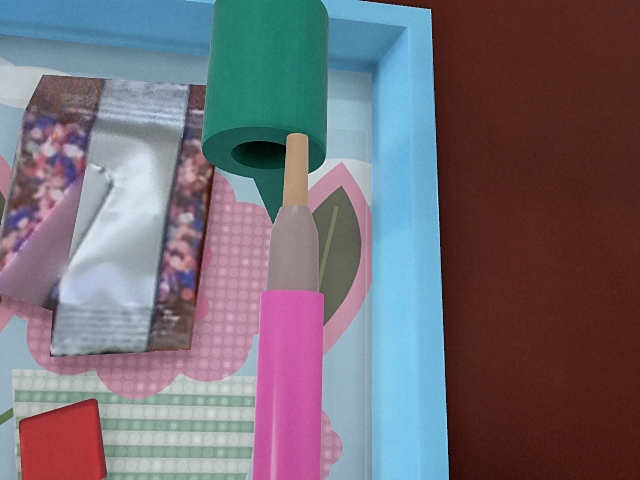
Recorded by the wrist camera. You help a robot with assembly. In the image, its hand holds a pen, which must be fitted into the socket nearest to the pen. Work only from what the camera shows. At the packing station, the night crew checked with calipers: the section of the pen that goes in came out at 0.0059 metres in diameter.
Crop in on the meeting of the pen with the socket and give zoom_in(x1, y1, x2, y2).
zoom_in(100, 0, 490, 390)
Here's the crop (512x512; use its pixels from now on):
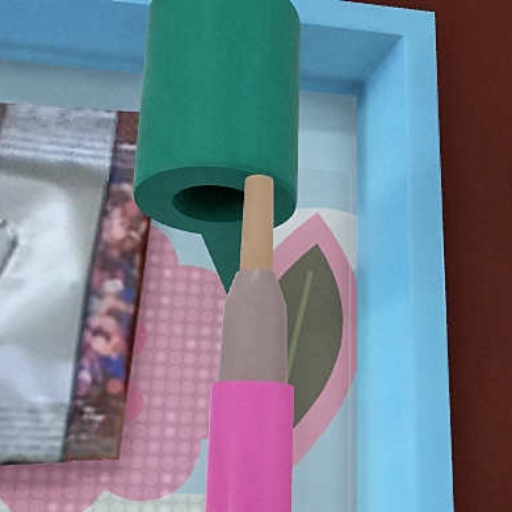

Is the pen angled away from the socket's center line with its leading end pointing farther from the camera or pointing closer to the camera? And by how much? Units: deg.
3° closer

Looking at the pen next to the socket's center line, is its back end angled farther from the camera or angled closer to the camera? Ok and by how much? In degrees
3° farther

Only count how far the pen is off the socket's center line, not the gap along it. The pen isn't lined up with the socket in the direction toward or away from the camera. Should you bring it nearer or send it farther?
Farther

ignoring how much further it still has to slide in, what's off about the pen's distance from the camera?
it's too close

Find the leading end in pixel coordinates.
(259, 180)

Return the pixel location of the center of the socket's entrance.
(215, 204)

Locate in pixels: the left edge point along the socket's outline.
(171, 202)

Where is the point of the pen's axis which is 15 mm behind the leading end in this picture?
(254, 340)

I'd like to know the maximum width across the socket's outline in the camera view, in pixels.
88

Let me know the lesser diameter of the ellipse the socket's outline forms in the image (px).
37

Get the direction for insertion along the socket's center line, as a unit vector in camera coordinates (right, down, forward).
[0.02, -0.96, 0.28]

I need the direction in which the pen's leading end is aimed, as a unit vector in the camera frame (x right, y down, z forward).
[0.02, -0.98, 0.22]

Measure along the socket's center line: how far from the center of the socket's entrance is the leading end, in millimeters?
2 mm

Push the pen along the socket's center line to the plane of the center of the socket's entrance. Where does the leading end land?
(260, 161)

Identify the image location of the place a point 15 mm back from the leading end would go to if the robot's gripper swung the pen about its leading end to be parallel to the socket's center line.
(253, 338)
